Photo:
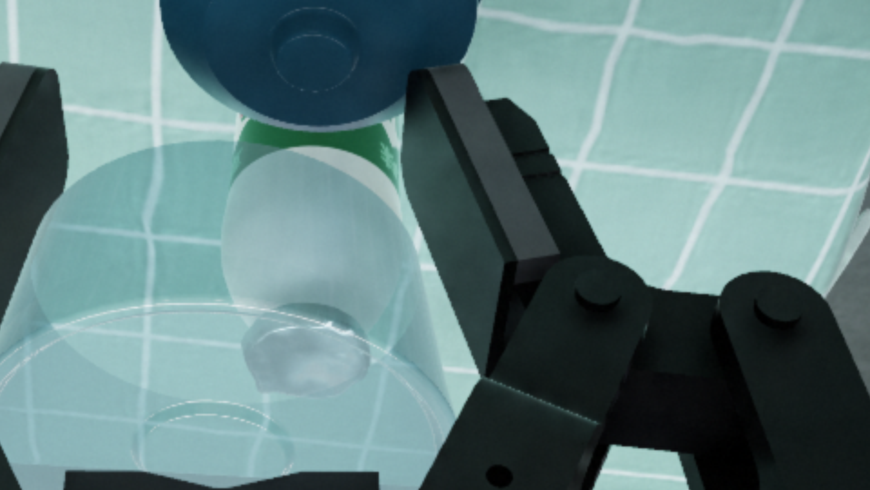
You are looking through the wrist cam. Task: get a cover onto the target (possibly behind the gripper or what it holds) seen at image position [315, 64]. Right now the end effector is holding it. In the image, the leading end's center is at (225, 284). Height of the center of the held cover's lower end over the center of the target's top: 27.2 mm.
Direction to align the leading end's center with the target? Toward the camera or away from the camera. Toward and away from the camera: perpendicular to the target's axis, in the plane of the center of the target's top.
Toward

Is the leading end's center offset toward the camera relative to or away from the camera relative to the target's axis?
Away

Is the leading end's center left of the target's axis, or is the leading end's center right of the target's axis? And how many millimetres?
Left, 9.1 mm
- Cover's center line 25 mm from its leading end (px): (212, 454)
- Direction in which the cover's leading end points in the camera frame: [0.04, -0.70, 0.72]
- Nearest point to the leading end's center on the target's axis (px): (307, 215)
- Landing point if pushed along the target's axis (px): (240, 134)
